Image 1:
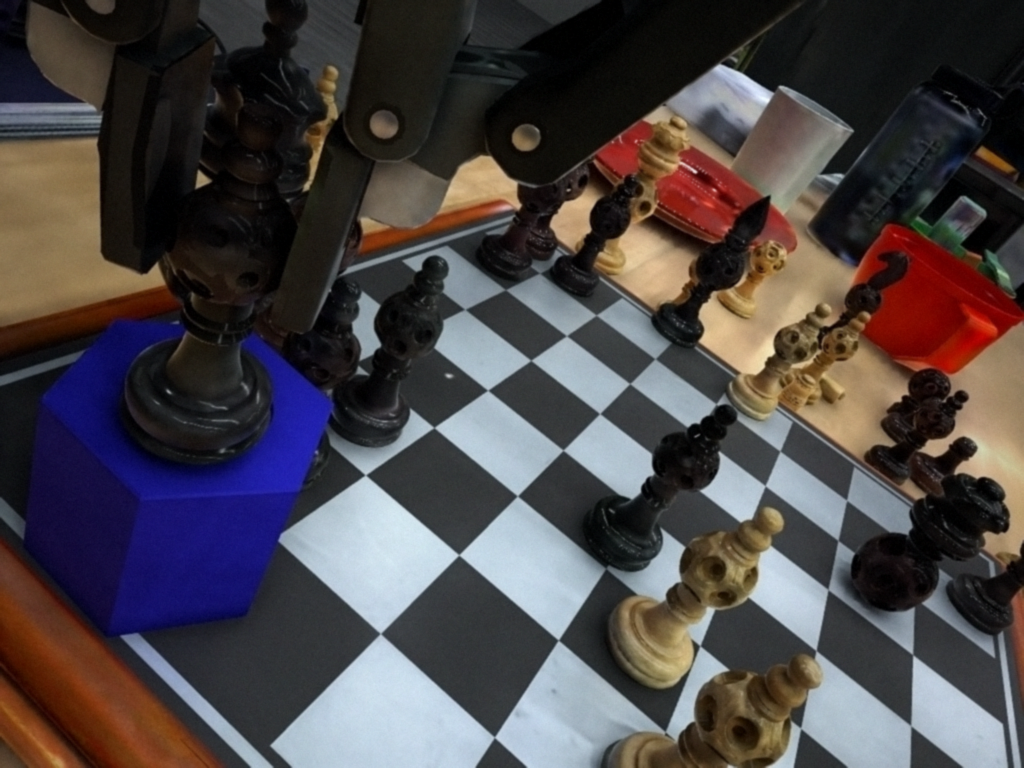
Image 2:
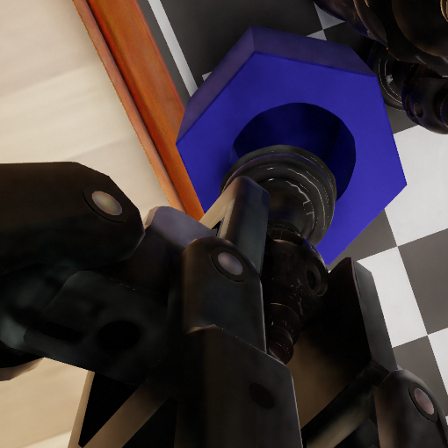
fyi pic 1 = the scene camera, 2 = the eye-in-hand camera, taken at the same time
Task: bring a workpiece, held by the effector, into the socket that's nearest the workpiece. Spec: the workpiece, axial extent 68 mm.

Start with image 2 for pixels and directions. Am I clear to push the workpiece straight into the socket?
Not yet. Tilt the workpiece's rear end 4° to the right, pivoting on its leading end. Move the workpiece 0.5 cm to the right and 0.7 cm nearer to the camera. Then push it straight in.
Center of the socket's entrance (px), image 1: (204, 400)
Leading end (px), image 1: (201, 411)
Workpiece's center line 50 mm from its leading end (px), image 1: (241, 208)
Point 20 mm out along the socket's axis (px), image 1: (223, 331)
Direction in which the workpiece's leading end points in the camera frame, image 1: [-0.39, 0.70, 0.60]
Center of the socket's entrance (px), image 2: (294, 165)
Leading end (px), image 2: (279, 200)
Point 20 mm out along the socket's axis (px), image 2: (301, 193)
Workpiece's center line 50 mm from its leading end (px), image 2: (275, 298)
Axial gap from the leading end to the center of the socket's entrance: 0.5 cm
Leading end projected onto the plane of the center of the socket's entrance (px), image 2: (278, 193)
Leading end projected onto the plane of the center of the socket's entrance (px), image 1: (197, 427)
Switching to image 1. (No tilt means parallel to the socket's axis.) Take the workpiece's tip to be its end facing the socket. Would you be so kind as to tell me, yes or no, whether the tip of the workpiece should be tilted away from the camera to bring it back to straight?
No
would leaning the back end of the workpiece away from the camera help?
yes
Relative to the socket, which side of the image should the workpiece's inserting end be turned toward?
Left
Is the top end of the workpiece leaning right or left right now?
Left
